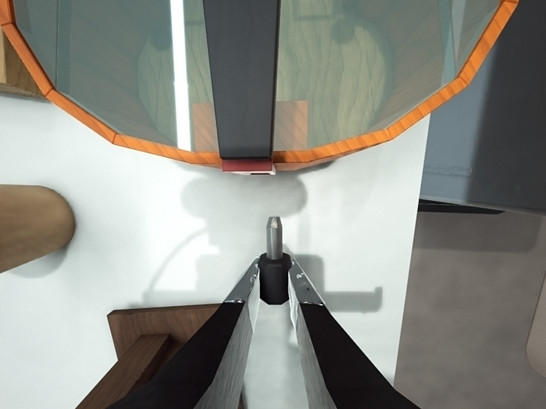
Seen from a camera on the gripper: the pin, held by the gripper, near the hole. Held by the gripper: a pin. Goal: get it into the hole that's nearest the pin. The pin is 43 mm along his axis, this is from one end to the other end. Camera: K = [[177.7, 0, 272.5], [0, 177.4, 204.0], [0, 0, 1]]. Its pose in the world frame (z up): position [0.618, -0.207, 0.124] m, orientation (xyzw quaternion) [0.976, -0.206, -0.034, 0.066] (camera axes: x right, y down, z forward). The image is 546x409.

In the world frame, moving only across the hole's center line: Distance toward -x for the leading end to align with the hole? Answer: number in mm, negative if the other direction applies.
+6.9

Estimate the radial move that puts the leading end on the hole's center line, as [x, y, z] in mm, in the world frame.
[-6.9, 2.9, 2.5]

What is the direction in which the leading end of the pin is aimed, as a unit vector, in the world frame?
[0.39, 0.92, -0.03]

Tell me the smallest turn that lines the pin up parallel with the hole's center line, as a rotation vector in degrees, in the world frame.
[2, -1, 0]
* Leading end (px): (274, 216)
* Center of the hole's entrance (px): (257, 173)
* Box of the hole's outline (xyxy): [241, 172, 269, 174]
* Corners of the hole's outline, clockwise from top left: (241, 173), (266, 172), (269, 174), (250, 174)
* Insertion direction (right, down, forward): [-0.02, -0.99, -0.15]
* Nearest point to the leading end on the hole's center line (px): (258, 217)
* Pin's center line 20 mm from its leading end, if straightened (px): (274, 253)
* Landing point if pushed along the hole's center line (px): (273, 173)
